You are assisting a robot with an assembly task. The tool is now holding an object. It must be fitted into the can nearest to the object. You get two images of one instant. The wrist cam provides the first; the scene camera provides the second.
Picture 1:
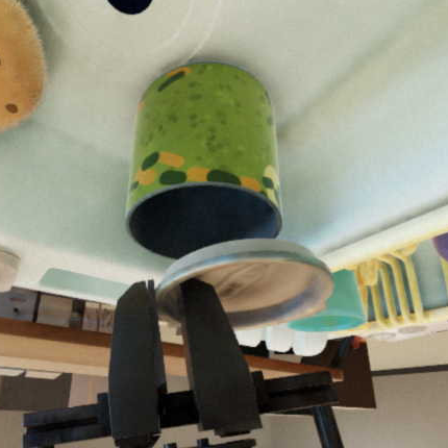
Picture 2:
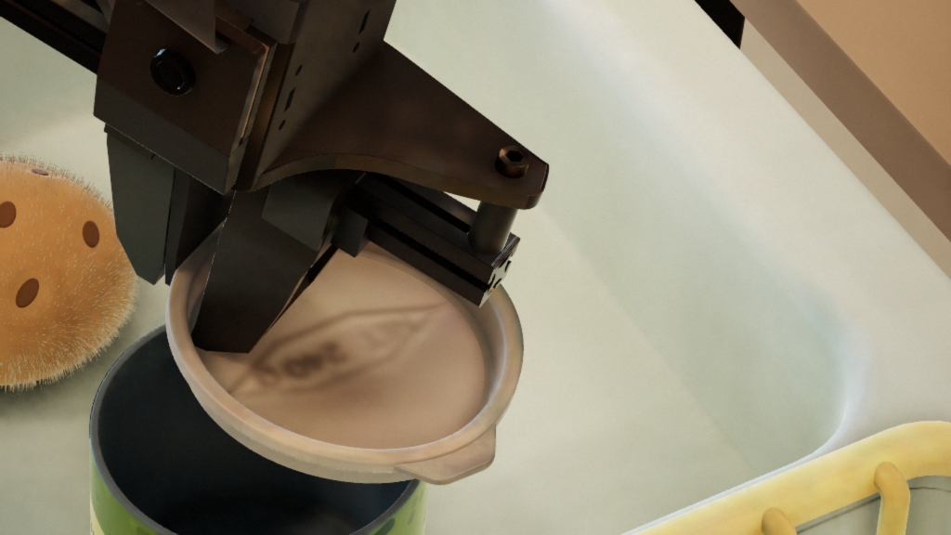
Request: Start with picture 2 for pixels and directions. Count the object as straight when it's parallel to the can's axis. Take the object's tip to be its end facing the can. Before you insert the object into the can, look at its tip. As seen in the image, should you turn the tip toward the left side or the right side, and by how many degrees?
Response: The right side, 7 degrees
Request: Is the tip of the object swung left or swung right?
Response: It's swung left.
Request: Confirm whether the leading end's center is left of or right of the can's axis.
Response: right
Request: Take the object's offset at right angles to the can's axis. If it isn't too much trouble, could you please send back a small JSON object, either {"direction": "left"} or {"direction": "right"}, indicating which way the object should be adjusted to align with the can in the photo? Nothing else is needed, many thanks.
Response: {"direction": "left"}
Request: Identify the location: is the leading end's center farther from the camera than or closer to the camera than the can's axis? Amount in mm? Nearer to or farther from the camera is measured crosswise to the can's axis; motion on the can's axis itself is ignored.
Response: 4.0 mm closer
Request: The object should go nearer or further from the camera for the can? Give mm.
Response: Further, 4.0 mm.
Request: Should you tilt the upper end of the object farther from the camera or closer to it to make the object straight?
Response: closer
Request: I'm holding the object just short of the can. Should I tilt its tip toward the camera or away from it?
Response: Away from the camera.
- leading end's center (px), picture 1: (238, 281)
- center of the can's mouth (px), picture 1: (202, 231)
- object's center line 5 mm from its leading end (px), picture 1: (240, 292)
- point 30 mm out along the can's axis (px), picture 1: (201, 300)
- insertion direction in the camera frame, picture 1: [0.04, -0.94, 0.34]
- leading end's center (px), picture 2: (339, 363)
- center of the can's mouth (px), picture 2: (261, 426)
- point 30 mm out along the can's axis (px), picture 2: (266, 314)
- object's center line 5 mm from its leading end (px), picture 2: (343, 343)
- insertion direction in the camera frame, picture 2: [-0.07, 0.70, 0.72]
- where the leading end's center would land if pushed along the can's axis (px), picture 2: (333, 446)
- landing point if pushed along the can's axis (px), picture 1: (237, 228)
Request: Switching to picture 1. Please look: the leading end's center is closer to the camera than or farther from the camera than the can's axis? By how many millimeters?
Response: 1.1 mm closer
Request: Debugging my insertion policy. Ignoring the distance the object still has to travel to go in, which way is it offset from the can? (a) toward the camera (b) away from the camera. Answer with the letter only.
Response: a
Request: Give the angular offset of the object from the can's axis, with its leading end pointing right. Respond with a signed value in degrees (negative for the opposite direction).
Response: -6
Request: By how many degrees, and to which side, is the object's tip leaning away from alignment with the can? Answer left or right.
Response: 6 degrees, left
